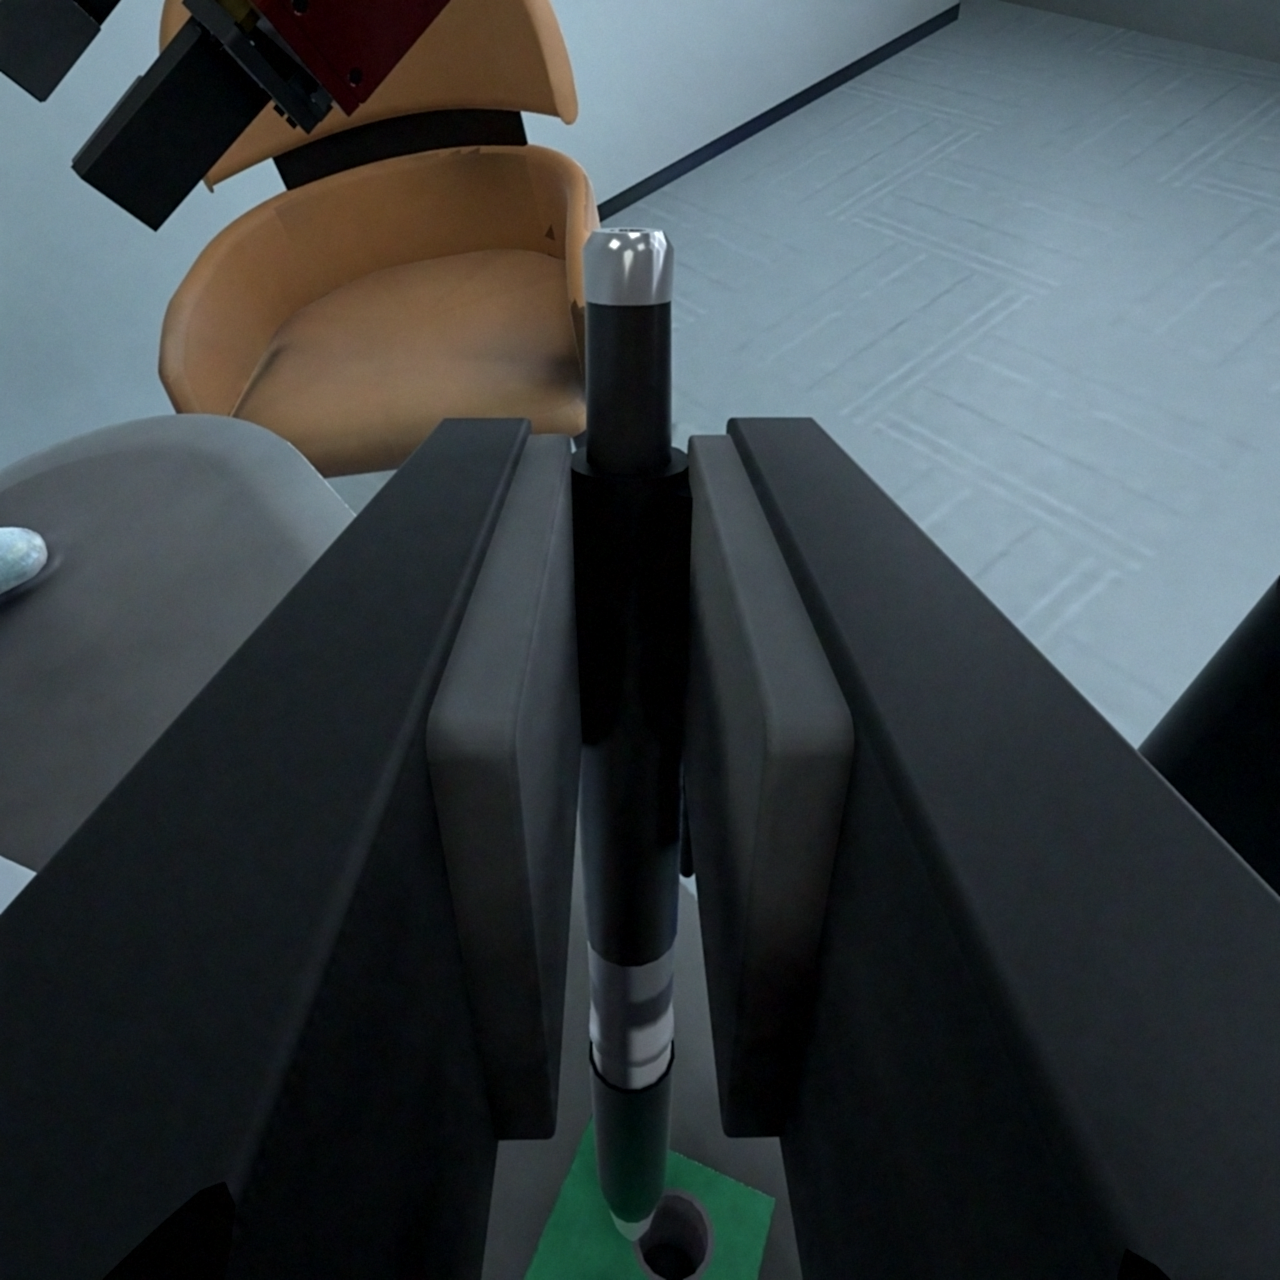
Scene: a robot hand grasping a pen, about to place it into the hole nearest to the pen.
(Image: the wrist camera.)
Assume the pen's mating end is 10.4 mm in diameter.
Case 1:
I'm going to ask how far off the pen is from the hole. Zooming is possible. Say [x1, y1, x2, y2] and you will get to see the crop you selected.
[490, 1050, 720, 1280]
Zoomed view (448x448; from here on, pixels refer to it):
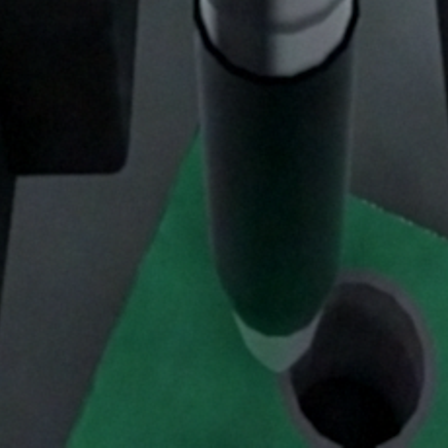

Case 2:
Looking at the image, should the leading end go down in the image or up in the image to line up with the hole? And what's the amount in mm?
0.4 mm up

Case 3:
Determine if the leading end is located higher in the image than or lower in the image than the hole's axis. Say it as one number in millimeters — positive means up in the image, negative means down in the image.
-0.4

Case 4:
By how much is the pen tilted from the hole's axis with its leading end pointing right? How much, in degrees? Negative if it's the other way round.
1

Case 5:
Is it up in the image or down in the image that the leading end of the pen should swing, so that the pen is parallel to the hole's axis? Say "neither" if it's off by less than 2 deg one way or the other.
up

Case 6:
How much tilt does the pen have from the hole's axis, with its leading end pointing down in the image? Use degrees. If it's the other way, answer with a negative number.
7

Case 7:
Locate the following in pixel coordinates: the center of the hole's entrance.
[356, 363]

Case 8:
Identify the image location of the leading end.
[278, 354]

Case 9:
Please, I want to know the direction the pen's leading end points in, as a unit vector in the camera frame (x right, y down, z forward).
[0.00, 0.85, 0.53]

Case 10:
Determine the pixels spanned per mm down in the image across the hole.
14.4

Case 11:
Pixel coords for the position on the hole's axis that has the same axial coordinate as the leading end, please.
[359, 348]

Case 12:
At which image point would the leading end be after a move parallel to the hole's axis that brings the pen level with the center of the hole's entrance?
[277, 369]

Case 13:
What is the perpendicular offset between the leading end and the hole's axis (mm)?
6.8
